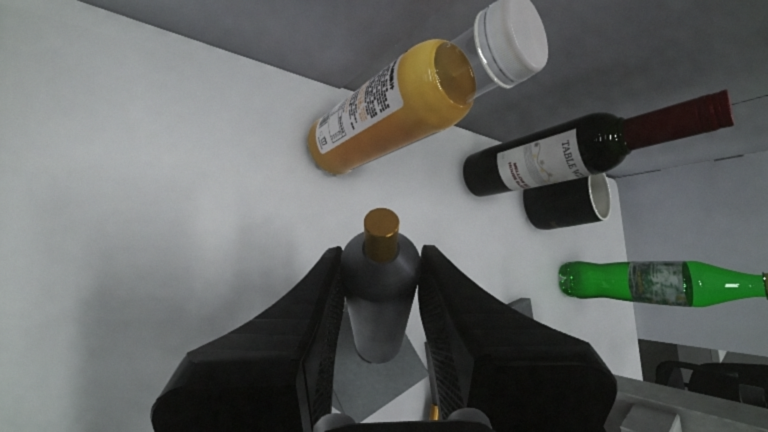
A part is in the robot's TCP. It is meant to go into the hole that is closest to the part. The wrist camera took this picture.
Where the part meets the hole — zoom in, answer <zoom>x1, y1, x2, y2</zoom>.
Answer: <zoom>310, 240, 450, 380</zoom>
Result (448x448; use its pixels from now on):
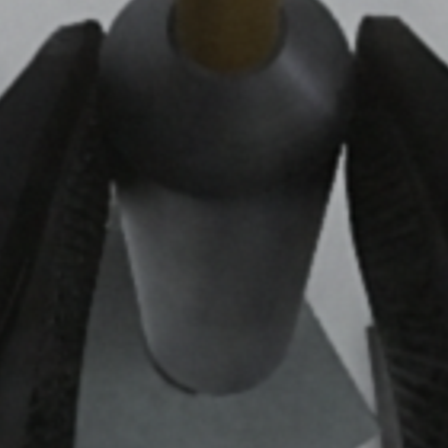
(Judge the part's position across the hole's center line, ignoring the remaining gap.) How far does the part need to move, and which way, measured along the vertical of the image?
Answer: 2 mm toward the top
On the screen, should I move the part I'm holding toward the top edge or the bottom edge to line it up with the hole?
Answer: top
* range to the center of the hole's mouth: 23.9 cm
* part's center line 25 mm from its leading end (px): (220, 276)
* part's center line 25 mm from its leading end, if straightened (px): (225, 300)
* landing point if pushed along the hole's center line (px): (213, 332)
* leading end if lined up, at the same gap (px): (211, 303)
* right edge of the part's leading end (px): (294, 315)
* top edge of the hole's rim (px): (207, 253)
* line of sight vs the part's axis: 14 deg
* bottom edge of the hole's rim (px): (205, 395)
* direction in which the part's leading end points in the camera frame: [-0.02, 0.58, 0.82]
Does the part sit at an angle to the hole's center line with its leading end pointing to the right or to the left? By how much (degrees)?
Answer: right, 2 deg
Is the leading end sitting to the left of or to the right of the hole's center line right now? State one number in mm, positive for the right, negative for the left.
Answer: +1
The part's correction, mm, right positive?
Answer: -1 mm
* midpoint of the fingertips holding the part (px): (222, 86)
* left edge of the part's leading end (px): (144, 316)
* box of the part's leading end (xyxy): [144, 240, 294, 397]
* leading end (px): (219, 315)
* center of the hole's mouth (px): (206, 322)
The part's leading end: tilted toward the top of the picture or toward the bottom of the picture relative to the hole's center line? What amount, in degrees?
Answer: down, 9 deg
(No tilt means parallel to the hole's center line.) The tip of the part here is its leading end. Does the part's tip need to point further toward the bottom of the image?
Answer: No
